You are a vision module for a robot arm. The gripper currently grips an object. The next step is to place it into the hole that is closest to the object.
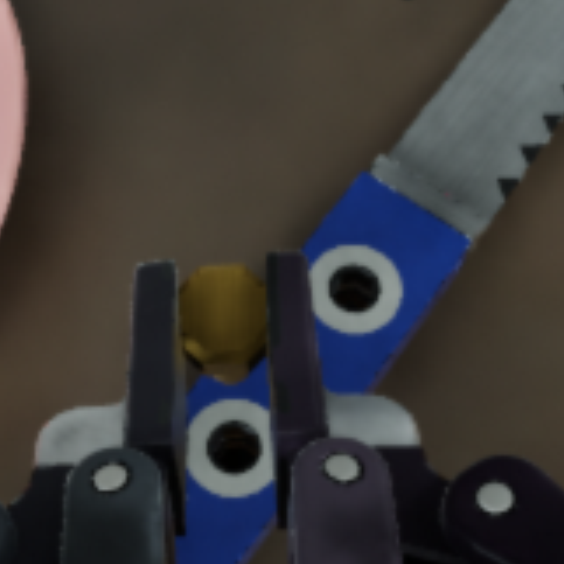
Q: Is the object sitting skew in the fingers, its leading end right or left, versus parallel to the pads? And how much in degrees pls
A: right, 1.0°
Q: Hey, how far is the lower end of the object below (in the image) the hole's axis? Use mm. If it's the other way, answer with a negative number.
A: -9
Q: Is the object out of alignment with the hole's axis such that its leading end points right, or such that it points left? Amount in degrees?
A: right, 0.5°
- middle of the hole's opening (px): (233, 447)
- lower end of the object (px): (231, 365)
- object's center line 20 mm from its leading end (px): (226, 332)
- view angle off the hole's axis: 12.1°
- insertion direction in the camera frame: [0.03, 0.26, 0.96]
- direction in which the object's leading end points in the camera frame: [0.04, 0.25, 0.97]
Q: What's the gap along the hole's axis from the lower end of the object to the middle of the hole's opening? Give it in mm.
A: Can't tell exactly from nearly end-on: roughly 12 to 34 mm. A side view would help.
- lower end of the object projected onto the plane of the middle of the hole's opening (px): (236, 406)
